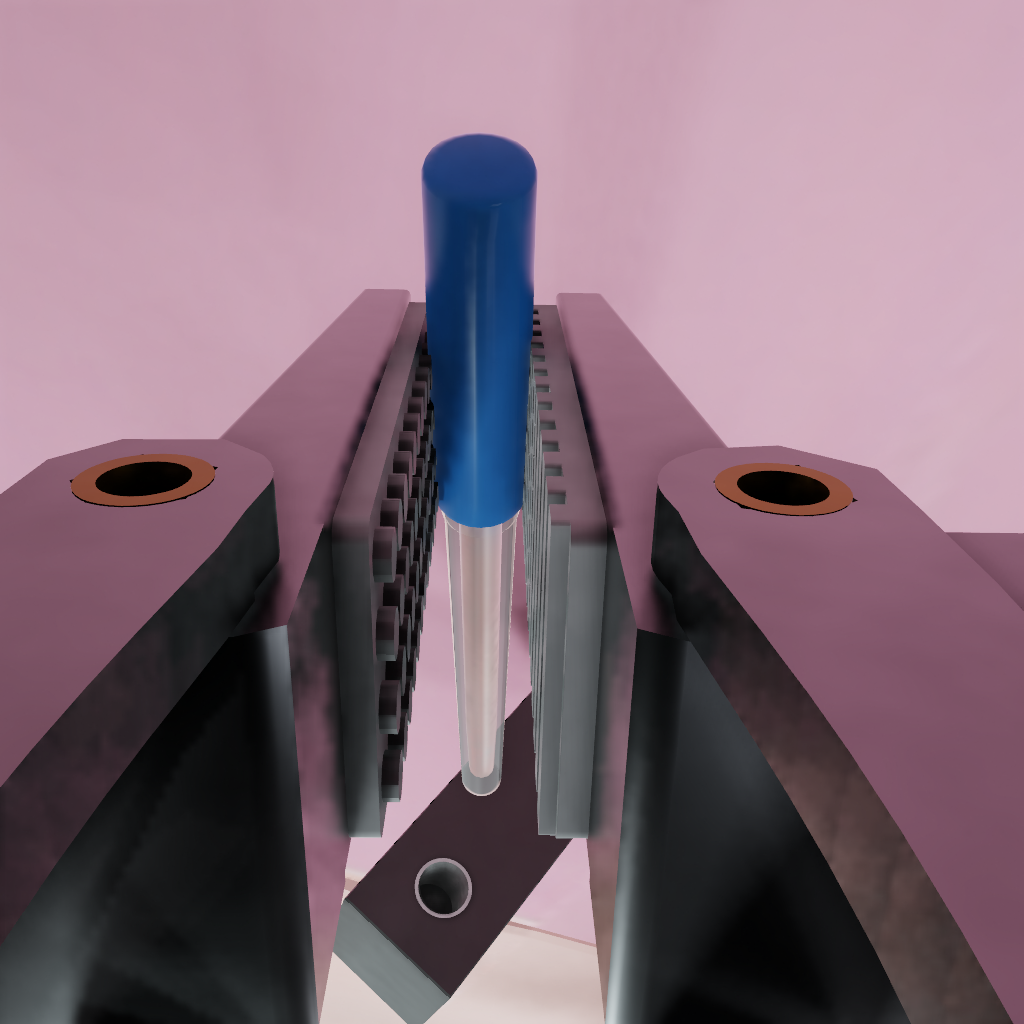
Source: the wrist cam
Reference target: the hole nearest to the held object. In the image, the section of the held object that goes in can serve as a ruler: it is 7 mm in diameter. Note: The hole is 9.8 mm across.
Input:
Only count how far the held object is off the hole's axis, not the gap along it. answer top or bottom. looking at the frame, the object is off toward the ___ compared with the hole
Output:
top
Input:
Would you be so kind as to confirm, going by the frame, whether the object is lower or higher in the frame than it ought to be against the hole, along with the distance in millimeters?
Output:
Higher, 9.7 mm
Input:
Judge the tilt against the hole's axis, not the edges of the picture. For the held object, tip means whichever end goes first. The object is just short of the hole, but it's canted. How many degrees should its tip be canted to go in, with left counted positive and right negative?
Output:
+13°
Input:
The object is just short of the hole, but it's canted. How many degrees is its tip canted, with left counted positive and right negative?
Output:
-13°
